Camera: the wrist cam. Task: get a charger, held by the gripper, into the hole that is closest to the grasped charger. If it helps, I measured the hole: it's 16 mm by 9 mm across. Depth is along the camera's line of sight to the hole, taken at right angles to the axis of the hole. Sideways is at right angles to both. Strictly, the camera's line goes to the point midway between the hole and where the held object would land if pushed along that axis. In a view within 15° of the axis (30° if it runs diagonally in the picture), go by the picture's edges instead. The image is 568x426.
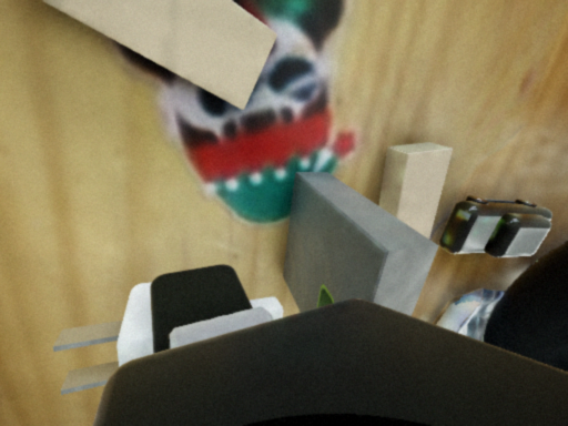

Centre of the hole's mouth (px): (324,311)
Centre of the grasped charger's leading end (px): (279,320)
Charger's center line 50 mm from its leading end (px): (95,355)
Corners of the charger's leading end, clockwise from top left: (276,293), (285,307), (281,348), (273,332)
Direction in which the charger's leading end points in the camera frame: [0.93, -0.03, 0.37]
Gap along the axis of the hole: 17.3 mm
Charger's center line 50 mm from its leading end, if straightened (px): (99,352)
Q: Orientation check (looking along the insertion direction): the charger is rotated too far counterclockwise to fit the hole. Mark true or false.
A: True
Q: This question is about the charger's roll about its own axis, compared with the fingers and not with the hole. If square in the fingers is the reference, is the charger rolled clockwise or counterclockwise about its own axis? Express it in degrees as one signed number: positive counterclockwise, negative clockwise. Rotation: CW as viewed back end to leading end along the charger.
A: 10
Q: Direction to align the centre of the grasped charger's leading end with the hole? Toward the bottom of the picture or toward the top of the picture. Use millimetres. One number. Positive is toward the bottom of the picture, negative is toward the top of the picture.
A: -0.4
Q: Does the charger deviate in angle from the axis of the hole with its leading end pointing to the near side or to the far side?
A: Far side
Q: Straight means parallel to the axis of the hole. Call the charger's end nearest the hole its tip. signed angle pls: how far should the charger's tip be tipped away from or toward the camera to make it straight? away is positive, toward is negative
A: -4°
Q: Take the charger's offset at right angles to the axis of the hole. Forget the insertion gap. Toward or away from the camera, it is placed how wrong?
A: Too much toward the camera
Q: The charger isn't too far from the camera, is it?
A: No, it isn't.
